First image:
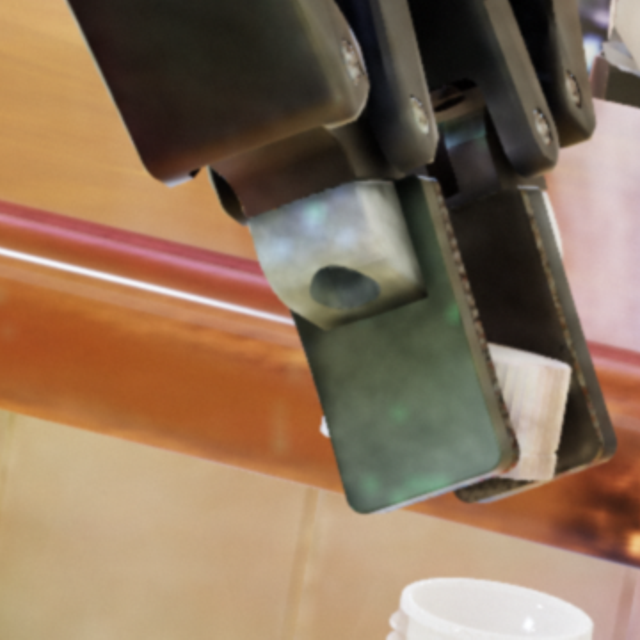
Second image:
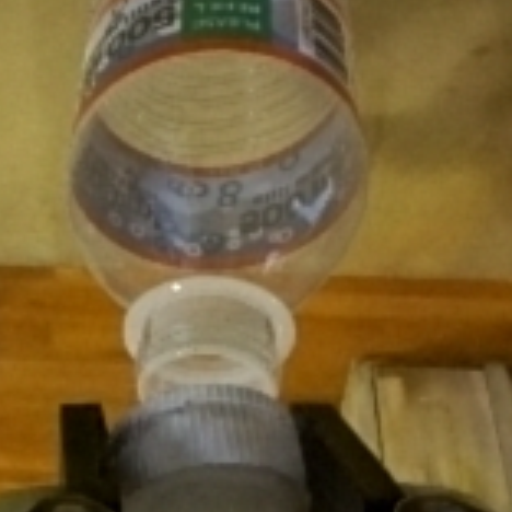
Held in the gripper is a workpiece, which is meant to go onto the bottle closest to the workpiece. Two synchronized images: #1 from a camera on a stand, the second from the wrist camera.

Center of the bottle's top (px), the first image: (498, 608)
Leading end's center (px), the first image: (436, 455)
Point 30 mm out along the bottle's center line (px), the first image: (538, 384)
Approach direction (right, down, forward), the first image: [-0.17, 0.96, 0.22]
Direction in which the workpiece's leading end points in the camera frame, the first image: [-0.20, 0.98, 0.06]
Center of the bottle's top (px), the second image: (206, 393)
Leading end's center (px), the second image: (199, 439)
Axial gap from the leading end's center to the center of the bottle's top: 18 mm
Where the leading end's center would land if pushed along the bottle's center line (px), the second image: (201, 354)
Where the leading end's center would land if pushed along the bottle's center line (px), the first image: (412, 589)
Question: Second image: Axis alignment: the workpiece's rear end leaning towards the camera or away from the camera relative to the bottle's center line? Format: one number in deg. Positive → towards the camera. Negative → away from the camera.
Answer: +1
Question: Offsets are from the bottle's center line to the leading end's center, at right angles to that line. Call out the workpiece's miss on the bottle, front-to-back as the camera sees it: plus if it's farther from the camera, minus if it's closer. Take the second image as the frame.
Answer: -11 mm
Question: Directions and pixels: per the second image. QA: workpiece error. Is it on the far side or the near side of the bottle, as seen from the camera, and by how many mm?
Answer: Near side, 11 mm
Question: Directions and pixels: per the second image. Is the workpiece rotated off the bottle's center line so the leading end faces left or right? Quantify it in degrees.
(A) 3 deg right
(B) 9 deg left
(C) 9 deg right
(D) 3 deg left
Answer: B
